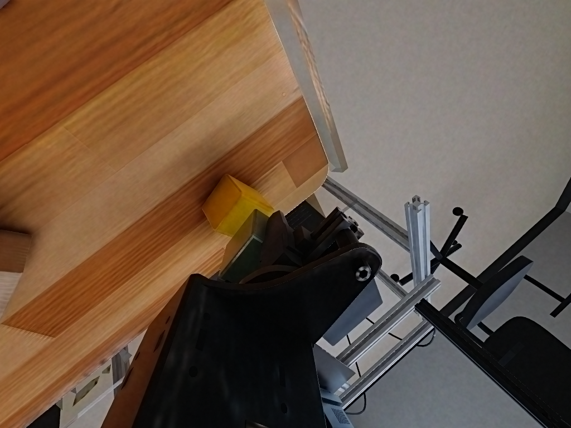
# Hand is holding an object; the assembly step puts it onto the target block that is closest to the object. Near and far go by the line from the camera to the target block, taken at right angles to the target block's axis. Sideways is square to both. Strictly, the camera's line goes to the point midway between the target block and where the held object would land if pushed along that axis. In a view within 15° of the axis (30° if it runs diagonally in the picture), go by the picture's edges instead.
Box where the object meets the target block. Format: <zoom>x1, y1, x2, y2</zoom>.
<zoom>180, 160, 310, 290</zoom>
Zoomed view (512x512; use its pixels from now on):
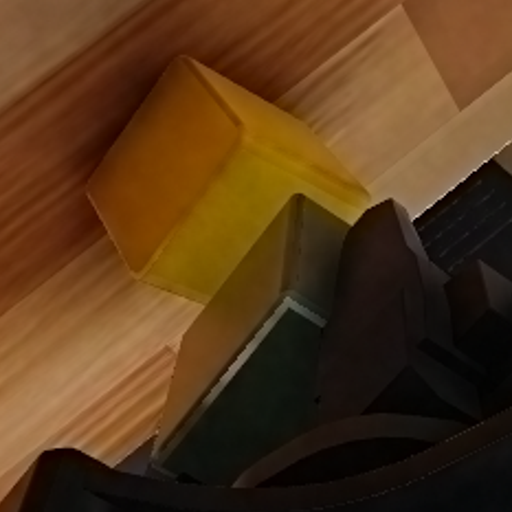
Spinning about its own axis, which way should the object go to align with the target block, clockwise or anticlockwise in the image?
It should go clockwise.
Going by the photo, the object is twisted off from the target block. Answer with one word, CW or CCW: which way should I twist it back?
CW
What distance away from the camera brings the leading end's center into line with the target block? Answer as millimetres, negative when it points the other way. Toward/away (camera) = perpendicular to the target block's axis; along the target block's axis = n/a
-0.4
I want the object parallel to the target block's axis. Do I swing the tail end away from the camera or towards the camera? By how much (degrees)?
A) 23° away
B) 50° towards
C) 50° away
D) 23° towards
A
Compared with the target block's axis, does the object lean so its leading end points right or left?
Right
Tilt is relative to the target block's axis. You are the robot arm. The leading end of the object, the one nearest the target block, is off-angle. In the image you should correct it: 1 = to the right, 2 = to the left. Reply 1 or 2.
2
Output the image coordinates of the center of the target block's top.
(262, 242)
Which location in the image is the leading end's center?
(321, 316)
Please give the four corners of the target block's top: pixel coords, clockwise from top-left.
(245, 133), (377, 204), (278, 335), (136, 283)
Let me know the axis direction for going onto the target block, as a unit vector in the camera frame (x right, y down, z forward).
[-0.50, -0.52, 0.69]
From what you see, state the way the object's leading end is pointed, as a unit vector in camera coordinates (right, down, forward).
[-0.06, -0.41, 0.91]
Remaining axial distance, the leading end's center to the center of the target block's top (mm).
19.9 mm
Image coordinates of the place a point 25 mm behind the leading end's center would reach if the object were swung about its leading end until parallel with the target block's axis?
(407, 431)
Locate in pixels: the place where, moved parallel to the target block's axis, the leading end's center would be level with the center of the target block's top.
(266, 241)
